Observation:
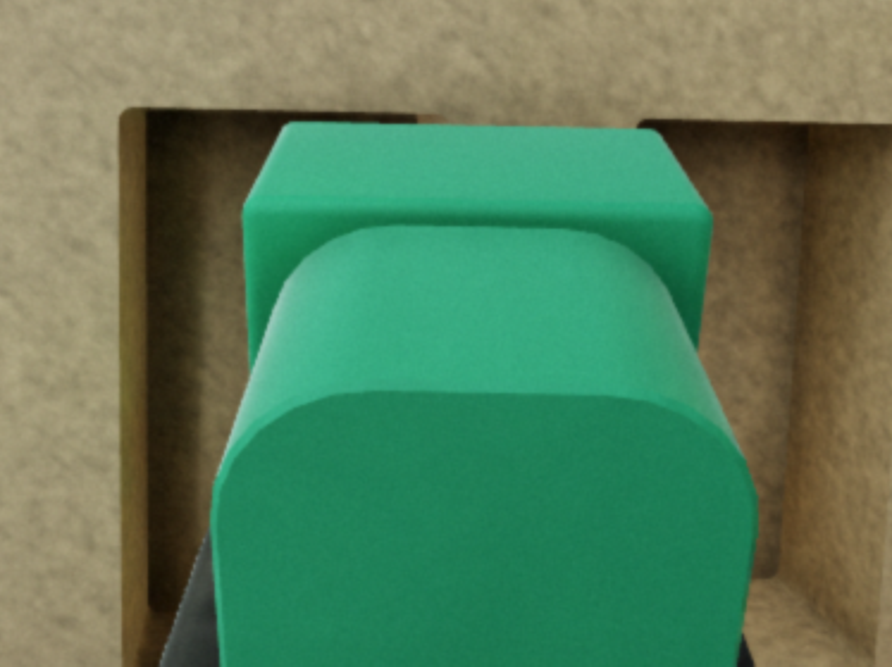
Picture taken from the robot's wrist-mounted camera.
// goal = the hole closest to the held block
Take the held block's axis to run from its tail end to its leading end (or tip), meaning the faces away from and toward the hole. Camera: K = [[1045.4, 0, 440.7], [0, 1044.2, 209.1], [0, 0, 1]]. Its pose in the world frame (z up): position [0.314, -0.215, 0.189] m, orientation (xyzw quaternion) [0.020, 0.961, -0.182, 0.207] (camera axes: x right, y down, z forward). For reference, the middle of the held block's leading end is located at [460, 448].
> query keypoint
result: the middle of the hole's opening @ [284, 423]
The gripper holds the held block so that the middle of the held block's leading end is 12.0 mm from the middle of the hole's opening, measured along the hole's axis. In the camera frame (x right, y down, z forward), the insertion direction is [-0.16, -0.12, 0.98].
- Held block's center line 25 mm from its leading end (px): [464, 652]
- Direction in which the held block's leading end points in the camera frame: [0.01, -0.36, 0.93]
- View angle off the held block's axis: 34.2°
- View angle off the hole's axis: 18.4°
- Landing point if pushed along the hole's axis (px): [439, 409]
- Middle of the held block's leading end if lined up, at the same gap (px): [286, 466]

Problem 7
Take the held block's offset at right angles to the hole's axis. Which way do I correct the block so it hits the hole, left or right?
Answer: left

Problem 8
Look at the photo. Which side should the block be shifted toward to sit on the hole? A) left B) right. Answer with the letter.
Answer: A

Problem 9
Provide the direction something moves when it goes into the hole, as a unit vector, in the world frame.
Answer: [0.52, -0.46, -0.72]

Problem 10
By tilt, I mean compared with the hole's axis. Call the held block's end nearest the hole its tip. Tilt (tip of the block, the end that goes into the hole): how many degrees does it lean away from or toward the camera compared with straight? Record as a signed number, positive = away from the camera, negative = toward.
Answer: -11.7°

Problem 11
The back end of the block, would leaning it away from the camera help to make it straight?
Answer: No

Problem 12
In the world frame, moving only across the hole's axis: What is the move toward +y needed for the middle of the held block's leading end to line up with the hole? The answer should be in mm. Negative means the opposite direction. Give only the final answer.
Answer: 2.4

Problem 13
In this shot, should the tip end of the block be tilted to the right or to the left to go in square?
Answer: It should be tilted to the left.

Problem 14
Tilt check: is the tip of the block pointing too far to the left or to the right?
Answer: right

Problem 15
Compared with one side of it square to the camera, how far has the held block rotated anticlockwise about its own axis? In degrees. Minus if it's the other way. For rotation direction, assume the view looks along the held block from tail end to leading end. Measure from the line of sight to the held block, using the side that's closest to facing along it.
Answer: -2.4

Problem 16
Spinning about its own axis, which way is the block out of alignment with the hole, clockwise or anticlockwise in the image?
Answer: It's out anticlockwise.

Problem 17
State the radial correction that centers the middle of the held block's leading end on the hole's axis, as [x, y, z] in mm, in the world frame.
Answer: [13.6, 2.4, 8.2]

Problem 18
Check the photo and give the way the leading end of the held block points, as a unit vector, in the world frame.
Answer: [0.32, -0.67, -0.67]
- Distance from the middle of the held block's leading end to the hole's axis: 16.0 mm
